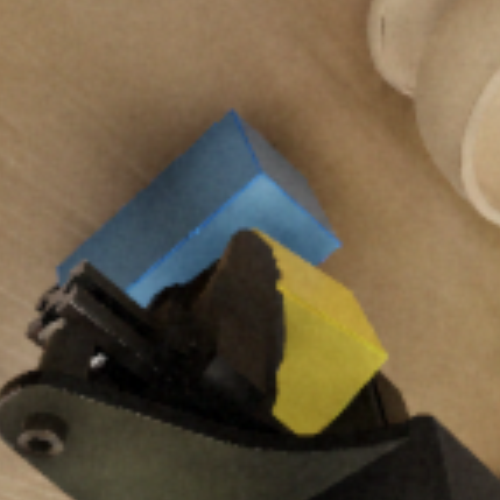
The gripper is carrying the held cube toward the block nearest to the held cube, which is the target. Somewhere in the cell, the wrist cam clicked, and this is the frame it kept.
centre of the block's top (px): (205, 294)
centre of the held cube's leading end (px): (265, 308)
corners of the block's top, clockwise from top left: (62, 345), (263, 171), (343, 245), (156, 398)
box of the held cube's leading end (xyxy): [173, 224, 354, 385]
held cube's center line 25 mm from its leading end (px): (284, 366)
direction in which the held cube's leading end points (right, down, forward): [-0.21, -0.43, 0.88]
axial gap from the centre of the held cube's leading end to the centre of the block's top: 9.2 mm
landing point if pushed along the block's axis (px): (255, 283)
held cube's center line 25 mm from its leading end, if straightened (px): (295, 387)

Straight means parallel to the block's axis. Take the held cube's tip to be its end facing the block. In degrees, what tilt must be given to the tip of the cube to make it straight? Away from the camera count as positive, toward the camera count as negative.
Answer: -14°

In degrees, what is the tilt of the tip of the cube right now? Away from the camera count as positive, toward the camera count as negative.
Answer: +14°

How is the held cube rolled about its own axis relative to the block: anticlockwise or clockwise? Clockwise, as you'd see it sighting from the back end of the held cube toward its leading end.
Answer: anticlockwise
